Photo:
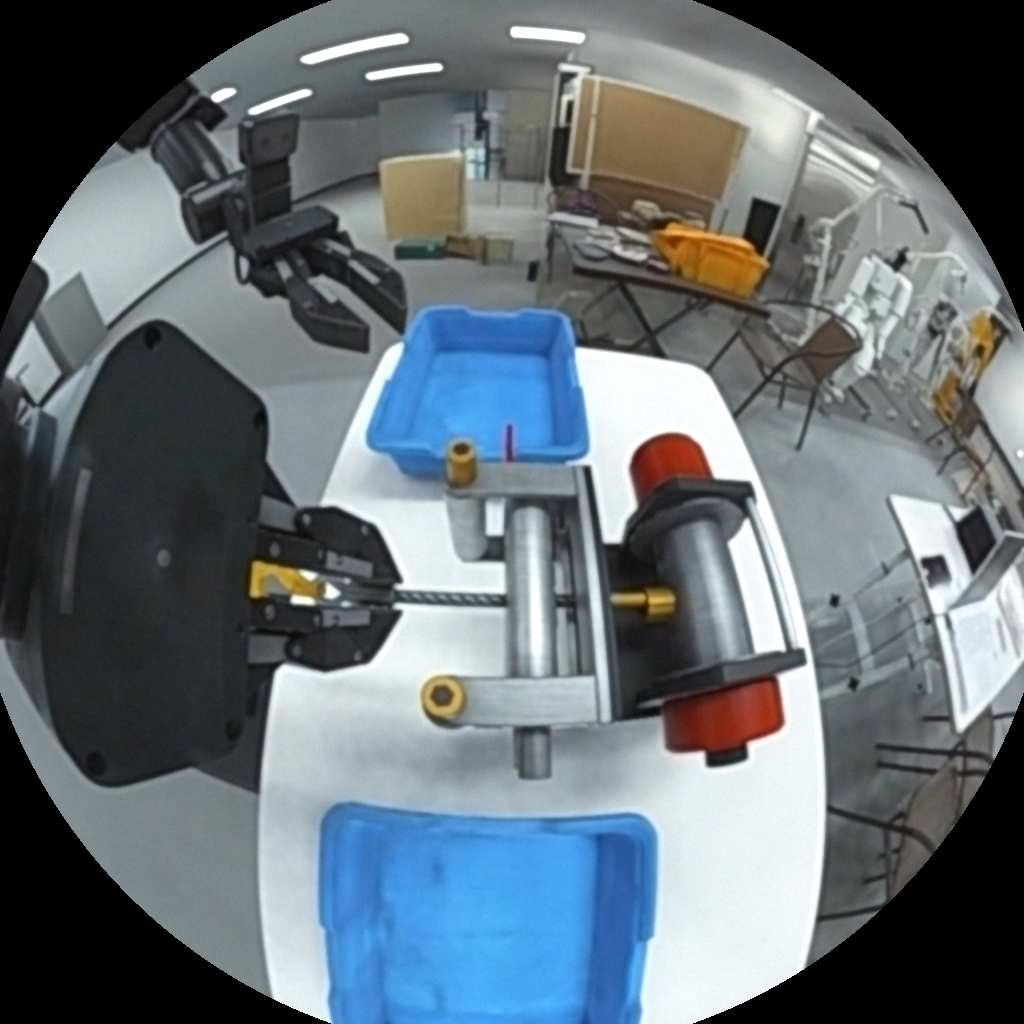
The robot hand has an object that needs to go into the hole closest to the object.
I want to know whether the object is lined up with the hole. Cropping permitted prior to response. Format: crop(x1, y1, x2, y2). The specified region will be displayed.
crop(570, 560, 670, 660)
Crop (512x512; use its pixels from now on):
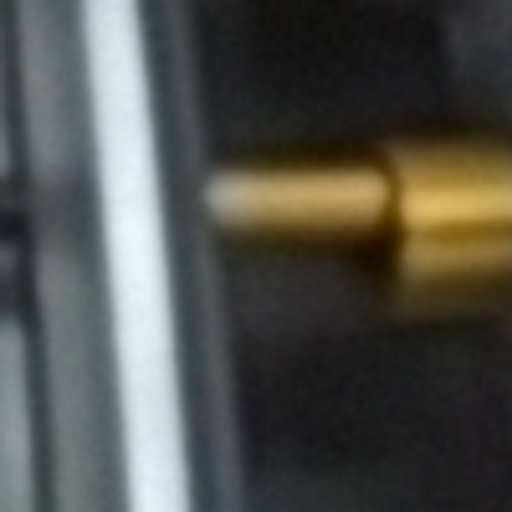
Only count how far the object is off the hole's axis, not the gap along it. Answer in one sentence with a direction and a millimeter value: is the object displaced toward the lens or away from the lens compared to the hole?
It is displaced 4.3 mm toward the lens.
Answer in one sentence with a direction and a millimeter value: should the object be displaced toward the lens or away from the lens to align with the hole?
It should be displaced 4.3 mm away from the lens.
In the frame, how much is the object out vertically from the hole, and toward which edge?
3.6 mm, toward the top edge
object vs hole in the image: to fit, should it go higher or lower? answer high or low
low
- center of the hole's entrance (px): [371, 233]
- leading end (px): [377, 202]
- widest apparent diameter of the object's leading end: 70 px
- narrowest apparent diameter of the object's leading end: 29 px
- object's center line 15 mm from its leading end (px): [257, 206]
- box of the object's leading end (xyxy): [363, 167, 392, 236]
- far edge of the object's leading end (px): [363, 202]
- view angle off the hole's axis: 68 deg
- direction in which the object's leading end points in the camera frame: [1.00, 0.04, 0.09]
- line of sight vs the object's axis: 65 deg
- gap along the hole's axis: 1.0 mm
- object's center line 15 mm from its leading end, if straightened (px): [254, 206]
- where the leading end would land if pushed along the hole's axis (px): [385, 201]
